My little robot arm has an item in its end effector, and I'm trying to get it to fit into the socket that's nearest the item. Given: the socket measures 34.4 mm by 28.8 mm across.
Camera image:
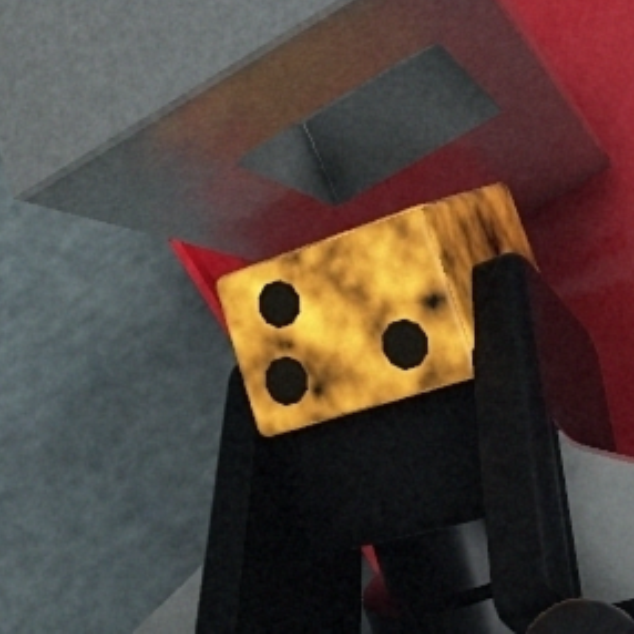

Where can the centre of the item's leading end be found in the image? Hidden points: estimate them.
(370, 226)

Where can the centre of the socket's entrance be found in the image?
(379, 134)

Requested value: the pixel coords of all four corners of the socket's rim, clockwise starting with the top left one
(230, 162), (436, 39), (503, 111), (336, 207)

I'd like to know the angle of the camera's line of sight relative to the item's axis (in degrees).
89°

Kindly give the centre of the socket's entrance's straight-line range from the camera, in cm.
13.7 cm

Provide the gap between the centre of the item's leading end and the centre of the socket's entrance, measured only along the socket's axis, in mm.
11.1 mm

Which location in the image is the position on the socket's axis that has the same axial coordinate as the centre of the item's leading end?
(416, 208)

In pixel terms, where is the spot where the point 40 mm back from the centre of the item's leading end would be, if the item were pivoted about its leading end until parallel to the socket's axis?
(522, 560)

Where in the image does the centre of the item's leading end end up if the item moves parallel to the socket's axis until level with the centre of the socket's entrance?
(335, 150)

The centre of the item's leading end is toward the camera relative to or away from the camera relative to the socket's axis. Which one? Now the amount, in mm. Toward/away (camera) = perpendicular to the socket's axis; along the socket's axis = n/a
toward, 1.8 mm

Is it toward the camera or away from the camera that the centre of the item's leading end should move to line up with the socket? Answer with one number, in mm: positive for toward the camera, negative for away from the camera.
-1.8

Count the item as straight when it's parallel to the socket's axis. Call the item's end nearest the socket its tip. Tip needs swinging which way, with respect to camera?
Away from the camera.

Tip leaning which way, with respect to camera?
Toward the camera.

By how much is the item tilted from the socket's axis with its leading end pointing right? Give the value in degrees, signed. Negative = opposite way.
6

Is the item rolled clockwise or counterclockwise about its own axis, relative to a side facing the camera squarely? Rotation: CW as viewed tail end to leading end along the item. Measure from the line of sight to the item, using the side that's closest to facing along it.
counterclockwise

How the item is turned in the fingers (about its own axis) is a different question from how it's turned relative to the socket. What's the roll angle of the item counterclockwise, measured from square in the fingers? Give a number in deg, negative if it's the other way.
0

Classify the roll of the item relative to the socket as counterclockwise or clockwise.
counterclockwise
